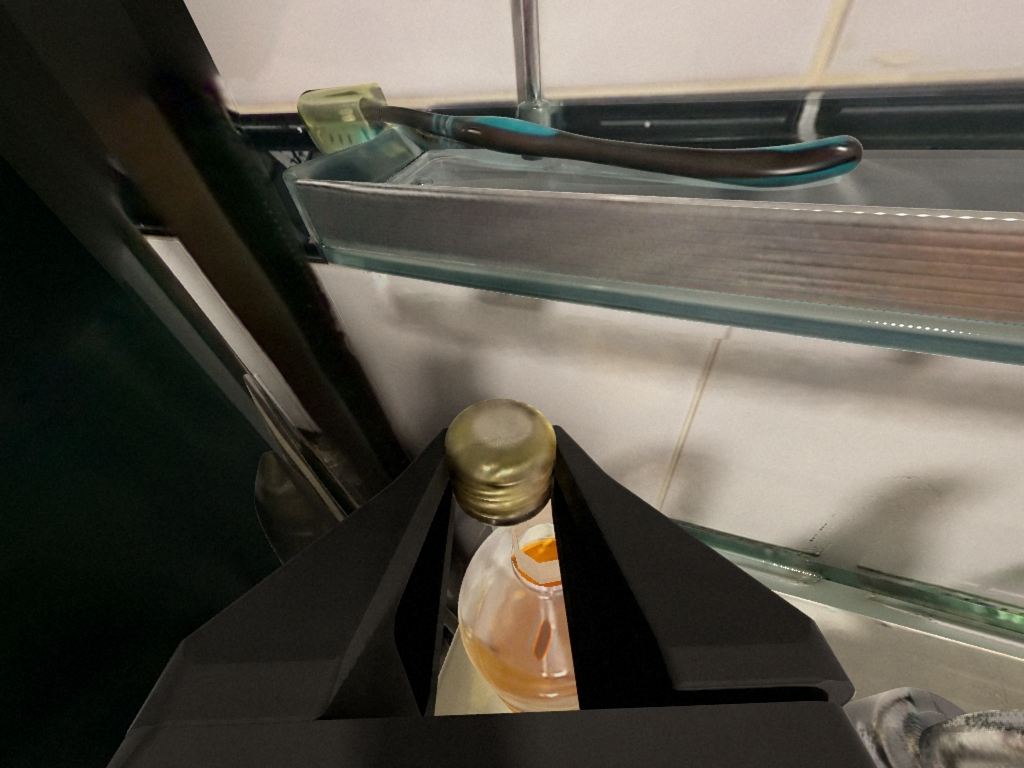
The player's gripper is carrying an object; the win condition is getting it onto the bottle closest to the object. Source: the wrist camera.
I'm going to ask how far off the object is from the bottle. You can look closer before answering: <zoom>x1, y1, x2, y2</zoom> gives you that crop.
<zoom>390, 370, 640, 620</zoom>
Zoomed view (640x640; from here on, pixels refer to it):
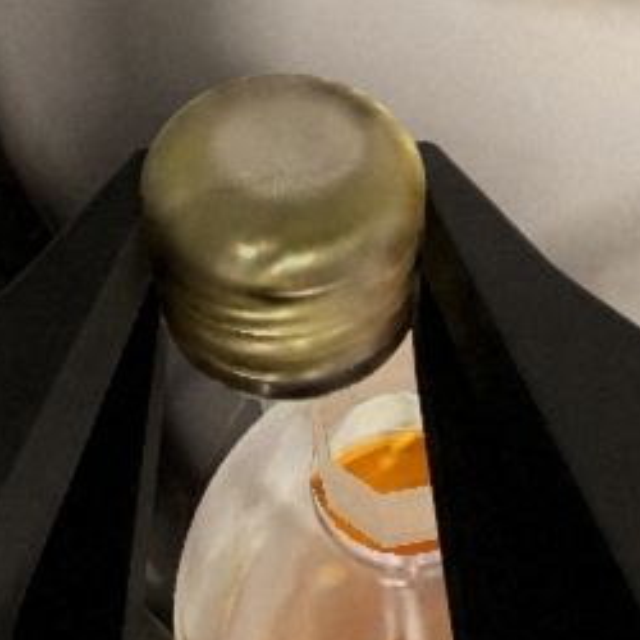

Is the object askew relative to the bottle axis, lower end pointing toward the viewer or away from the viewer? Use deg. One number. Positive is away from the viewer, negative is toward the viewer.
1

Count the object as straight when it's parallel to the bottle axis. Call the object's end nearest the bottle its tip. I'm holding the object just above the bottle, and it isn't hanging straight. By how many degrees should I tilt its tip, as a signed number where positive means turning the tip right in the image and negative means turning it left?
6°

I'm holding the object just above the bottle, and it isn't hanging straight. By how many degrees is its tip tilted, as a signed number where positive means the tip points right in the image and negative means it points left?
-6°

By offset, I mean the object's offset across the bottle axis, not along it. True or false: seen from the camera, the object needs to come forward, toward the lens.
True

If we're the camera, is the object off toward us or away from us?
away from us

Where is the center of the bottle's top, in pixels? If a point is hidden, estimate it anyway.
(397, 411)

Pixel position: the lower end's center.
(289, 275)

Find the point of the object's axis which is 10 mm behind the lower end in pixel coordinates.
(288, 224)

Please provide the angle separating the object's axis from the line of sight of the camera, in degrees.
31

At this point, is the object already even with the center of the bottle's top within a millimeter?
No

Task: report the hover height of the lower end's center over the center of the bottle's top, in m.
0.0299

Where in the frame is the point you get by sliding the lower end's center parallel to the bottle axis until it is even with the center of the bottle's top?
(315, 397)

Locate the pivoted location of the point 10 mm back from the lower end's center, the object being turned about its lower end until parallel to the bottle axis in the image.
(277, 223)

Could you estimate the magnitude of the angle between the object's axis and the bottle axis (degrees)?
6
